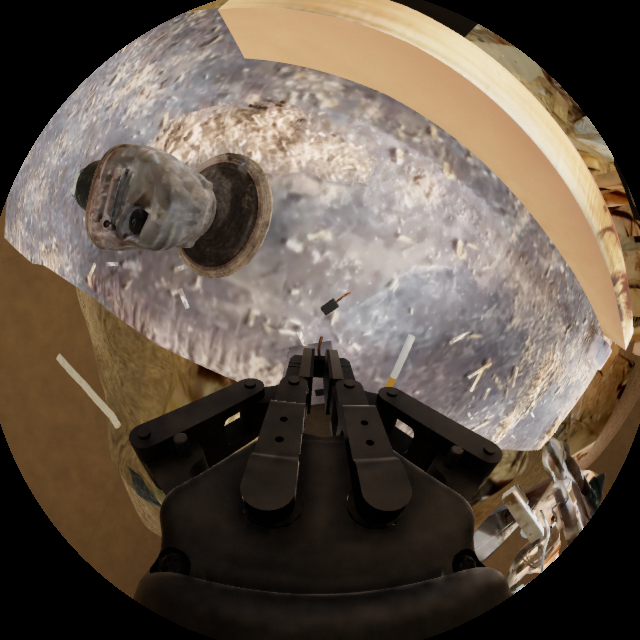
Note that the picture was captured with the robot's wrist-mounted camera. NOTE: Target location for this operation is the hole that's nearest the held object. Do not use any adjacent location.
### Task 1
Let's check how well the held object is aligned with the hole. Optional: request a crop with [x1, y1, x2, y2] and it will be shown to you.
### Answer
[260, 320, 360, 420]
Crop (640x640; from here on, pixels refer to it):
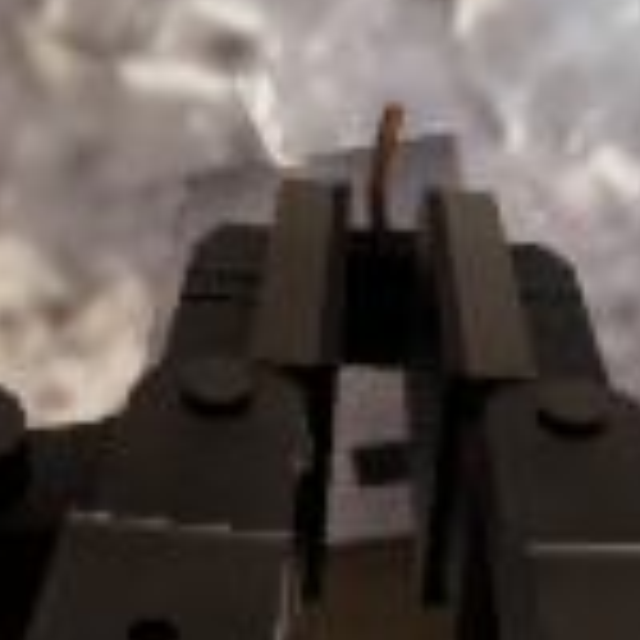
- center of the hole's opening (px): (393, 462)
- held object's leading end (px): (370, 354)
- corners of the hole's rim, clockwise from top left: (347, 447), (439, 434), (441, 477), (345, 490)
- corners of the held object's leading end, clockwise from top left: (332, 336), (409, 341), (410, 372), (330, 367)
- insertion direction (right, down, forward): [0.19, 0.91, 0.38]
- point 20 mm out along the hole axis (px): (355, 308)
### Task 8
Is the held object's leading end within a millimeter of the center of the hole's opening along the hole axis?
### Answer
no
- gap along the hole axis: 12.1 mm
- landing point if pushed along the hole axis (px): (393, 443)
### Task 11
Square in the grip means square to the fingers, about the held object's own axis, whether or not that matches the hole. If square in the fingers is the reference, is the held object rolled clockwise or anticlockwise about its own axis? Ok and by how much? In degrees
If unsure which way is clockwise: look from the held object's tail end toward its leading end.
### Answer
Can't tell exactly from this view: probably between 22° clockwise and 9° anticlockwise. I'd look again from closer, or from another side.
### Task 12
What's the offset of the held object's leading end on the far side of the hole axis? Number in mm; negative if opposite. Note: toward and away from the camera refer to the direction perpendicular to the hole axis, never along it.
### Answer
3.0
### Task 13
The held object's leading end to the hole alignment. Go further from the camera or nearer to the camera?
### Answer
nearer
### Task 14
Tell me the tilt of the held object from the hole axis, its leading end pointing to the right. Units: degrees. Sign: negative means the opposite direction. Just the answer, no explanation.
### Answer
-15
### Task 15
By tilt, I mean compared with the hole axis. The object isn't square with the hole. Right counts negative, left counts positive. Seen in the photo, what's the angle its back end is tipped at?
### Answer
-15°
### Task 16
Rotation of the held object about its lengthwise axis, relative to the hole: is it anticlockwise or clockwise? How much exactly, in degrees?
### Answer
Hard to tell from this view: somewhere between 15° clockwise and 17° anticlockwise. I'd look again from closer, or from another side.
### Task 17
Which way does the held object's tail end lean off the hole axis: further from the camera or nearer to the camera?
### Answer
nearer
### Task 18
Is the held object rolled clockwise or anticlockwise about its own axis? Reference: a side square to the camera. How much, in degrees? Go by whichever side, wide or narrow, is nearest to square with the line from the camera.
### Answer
Can't tell exactly from this view: probably between 19° clockwise and 13° anticlockwise. I'd look again from closer, or from another side.
